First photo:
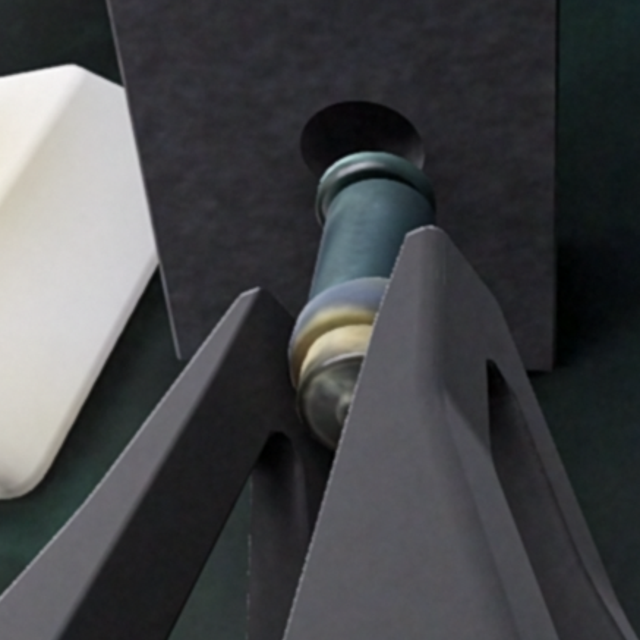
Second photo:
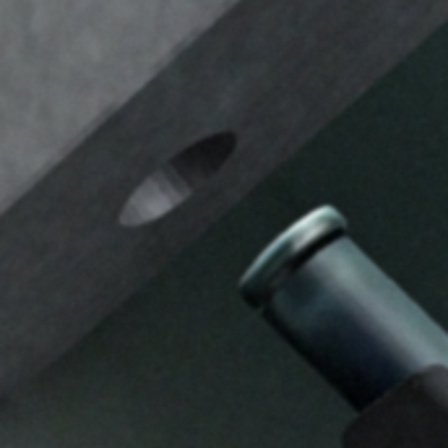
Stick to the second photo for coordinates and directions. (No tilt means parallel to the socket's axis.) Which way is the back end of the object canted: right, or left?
It's canted right.
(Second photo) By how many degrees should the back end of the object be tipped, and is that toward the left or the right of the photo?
5°, toward the left.
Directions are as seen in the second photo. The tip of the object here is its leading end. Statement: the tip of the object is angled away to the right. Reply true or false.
false
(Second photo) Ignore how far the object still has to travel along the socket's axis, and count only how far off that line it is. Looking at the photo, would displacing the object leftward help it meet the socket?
Yes
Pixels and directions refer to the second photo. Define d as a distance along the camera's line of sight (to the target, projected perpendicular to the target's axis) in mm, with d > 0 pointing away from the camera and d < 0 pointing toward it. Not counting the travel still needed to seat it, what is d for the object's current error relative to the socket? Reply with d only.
2.3
